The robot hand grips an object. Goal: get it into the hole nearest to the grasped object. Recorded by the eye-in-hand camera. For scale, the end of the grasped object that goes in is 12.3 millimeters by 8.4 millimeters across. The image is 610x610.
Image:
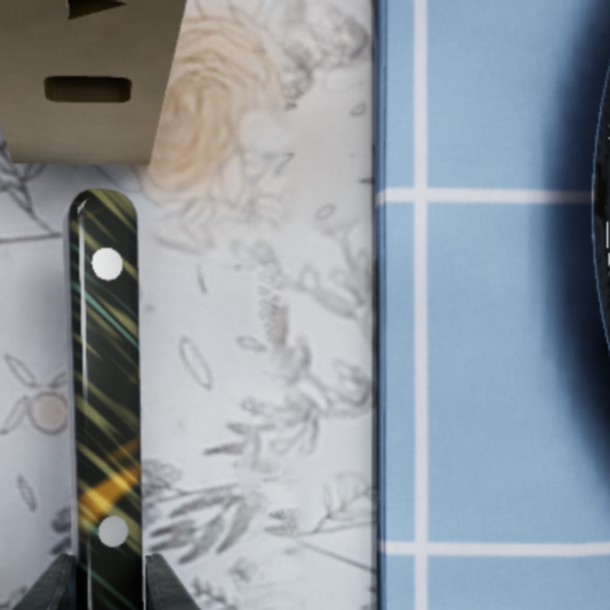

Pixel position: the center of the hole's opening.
[88, 89]

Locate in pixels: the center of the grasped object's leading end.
[99, 192]

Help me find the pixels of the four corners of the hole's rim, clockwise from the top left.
[42, 75], [132, 77], [129, 103], [46, 101]

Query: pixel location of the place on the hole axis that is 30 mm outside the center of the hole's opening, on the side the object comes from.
[89, 267]

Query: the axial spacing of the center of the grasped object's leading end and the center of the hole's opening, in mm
16.8

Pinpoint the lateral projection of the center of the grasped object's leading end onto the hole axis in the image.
[89, 190]

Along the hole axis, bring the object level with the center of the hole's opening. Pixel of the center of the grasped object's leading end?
[98, 93]

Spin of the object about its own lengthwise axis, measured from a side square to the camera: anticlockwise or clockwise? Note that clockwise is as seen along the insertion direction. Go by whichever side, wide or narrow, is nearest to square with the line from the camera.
clockwise

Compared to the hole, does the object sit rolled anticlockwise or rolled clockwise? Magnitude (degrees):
14° clockwise

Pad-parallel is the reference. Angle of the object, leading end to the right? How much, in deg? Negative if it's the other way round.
-1

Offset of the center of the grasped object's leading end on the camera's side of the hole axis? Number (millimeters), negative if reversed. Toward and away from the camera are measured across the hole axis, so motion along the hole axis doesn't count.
-1.6

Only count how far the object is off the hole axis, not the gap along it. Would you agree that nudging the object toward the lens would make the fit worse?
No

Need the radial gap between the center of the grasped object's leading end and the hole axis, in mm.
2.3
